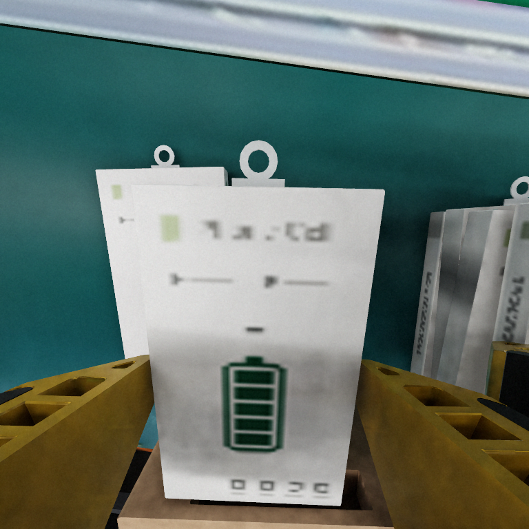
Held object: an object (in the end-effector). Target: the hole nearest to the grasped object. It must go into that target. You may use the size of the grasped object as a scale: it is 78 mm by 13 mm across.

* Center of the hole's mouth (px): (279, 486)
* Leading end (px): (253, 484)
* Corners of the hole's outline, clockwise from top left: (200, 465), (358, 469), (373, 510), (189, 504)
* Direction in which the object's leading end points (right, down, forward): [-0.02, 0.97, 0.22]
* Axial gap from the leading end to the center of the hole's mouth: 1.5 mm
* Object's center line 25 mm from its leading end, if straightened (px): (252, 440)
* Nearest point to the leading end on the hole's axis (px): (279, 483)
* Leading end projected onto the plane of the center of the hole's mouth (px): (253, 487)
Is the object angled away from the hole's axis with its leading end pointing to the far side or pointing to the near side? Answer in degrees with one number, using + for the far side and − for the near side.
2
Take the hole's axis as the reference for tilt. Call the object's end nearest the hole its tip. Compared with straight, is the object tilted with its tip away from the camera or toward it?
It's tilted with its tip away from the camera.
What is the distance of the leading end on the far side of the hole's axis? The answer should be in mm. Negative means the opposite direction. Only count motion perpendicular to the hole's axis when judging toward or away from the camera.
-0.6
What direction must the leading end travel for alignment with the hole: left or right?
Right
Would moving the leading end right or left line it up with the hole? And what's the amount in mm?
Right, 12.3 mm
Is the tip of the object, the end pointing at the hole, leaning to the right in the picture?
No
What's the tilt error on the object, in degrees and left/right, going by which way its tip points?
2° left
